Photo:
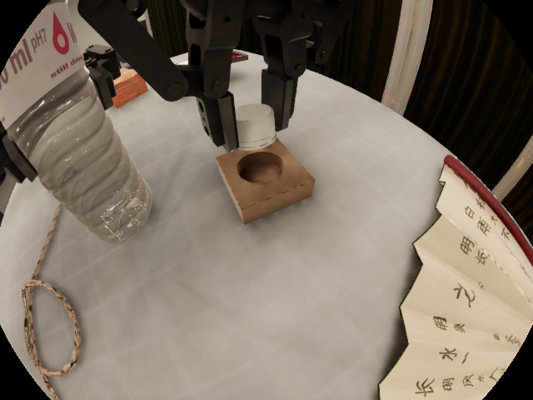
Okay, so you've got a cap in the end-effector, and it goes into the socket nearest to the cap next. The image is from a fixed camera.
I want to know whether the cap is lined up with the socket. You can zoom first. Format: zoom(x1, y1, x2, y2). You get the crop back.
zoom(190, 70, 320, 200)
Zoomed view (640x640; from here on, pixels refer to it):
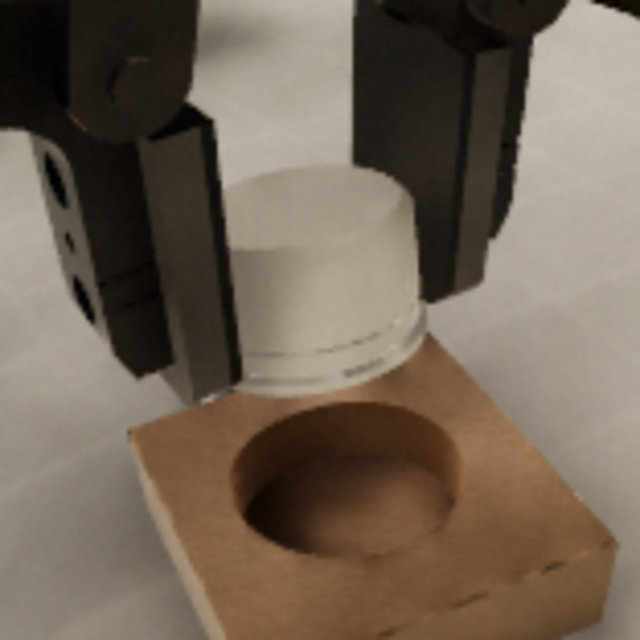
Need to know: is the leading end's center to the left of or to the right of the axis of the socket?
Left
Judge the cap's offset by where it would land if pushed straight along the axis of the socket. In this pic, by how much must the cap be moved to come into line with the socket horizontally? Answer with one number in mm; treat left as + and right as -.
-3.7 mm
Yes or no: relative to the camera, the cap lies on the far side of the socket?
Yes
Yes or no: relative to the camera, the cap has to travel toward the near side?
Yes
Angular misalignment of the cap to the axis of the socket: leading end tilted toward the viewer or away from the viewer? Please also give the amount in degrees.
5° toward
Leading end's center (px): (307, 330)
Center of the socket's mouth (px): (346, 471)
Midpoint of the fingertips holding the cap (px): (300, 268)
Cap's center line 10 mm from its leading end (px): (298, 264)
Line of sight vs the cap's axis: 60°
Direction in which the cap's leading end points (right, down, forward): [0.08, 0.66, 0.74]
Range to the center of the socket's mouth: 14.7 cm
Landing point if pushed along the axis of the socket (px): (320, 461)
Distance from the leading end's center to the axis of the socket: 4.6 mm
